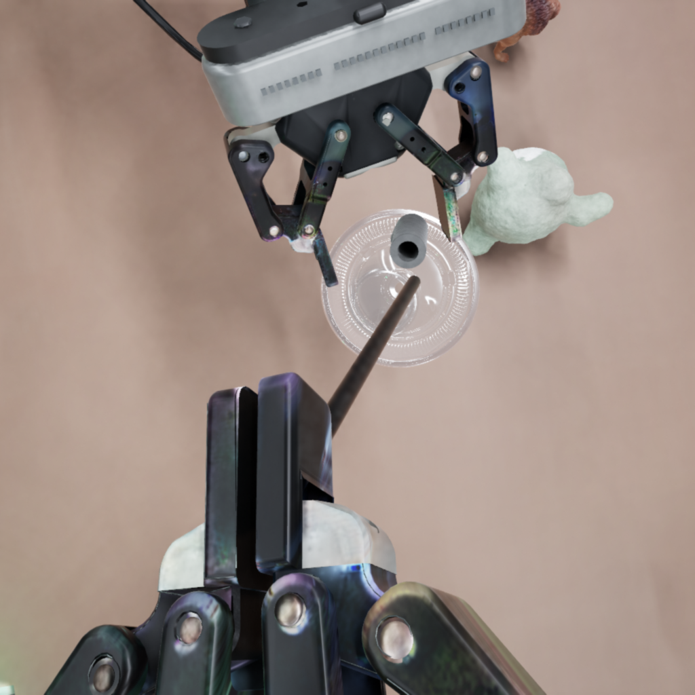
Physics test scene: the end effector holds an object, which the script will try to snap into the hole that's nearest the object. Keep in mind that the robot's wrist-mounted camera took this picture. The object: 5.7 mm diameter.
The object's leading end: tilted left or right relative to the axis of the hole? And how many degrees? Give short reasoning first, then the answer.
Leading end at (414, 281)
50 mm back along its center line: (394, 314)
If it were straight, that would be at (408, 325)
The difference has a component of 15.9 px left
At about 2.68 px/mm, that's 15.9 / 2.68 = 5.9 mm
Its back end leans asin(5.9 / 50) = 7° that way, so its leading end points right
Answer: 7° right
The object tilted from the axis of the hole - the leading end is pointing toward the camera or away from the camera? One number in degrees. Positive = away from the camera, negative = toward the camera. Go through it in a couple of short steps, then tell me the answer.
Leading end at (414, 281)
50 mm back along its center line: (394, 314)
If it were straight, that would be at (408, 325)
The difference has a component of 8.8 px toward the camera
At about 2.47 px/mm, that's 8.8 / 2.47 = 3.6 mm
Its back end leans asin(3.6 / 50) = 4° that way, so its leading end points away from the camera
Answer: 4
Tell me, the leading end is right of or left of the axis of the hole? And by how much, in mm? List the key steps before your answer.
Leading end at (414, 281), hole at (407, 251)
Gap along the axis ≈ 51.0 mm
Pushed straight in, it lands at (418, 249)
Its miss has a component of 9.9 px right
Scale that way ≈ 1.95 px/mm
Offset = 9.9 / 1.95 = 5.1 mm
Answer: 5.1 mm right
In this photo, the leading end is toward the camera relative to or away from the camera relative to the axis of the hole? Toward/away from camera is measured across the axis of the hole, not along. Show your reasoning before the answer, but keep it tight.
Leading end at (414, 281), hole at (407, 251)
Gap along the axis ≈ 51.0 mm
Pushed straight in, it lands at (418, 249)
Its miss has a component of 3.9 px toward the camera
Scale that way ≈ 1.88 px/mm
Offset = 3.9 / 1.88 = 2.1 mm
Answer: Toward
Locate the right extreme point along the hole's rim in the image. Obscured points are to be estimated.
(418, 253)
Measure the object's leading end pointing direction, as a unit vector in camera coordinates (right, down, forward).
[0.24, -0.34, 0.91]
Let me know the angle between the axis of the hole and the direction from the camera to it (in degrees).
17
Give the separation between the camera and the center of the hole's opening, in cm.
34.1 cm
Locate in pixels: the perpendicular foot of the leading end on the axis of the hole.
(402, 284)
